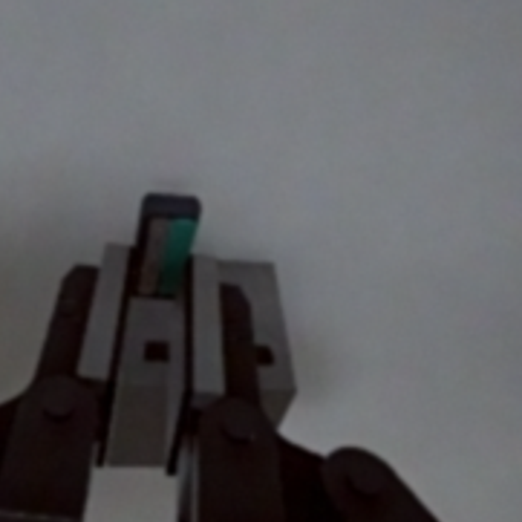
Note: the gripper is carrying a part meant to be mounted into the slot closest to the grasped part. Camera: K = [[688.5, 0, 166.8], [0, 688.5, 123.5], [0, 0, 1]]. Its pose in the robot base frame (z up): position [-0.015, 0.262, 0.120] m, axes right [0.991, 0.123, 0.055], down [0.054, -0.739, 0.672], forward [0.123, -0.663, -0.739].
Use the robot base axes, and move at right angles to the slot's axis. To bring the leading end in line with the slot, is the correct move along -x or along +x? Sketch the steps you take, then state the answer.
Move right ≈ 6.1 mm, along [0.97, 0.00, 0.23]
Move farther from the camera ≈ 0.6 mm, along [0.23, 0.00, -0.97]
x: 6.1 × 0.97 + 0.6 × 0.23 = 6.1 mm
Answer: +x

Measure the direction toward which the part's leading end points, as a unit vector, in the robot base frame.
[0.02, -0.98, -0.19]

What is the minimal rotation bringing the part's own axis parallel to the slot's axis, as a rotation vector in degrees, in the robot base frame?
[-11, 0, -1]

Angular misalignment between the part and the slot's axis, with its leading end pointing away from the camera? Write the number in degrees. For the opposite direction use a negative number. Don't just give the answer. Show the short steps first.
Leading end at [152, 289]
30 mm back along its center line: [166, 225]
If it were straight, that would be at [168, 201]
The difference has a component of 22.1 px closer to the camera
At about 3.88 px/mm, that's 22.1 / 3.88 = 5.7 mm
Its tail end leans asin(5.7 / 30) = 11° that way, so its leading end points farther from the camera
Answer: 11
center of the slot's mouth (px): [165, 351]
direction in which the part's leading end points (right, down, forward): [-0.11, 0.60, 0.79]
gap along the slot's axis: 25.7 mm
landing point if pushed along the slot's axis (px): [141, 348]
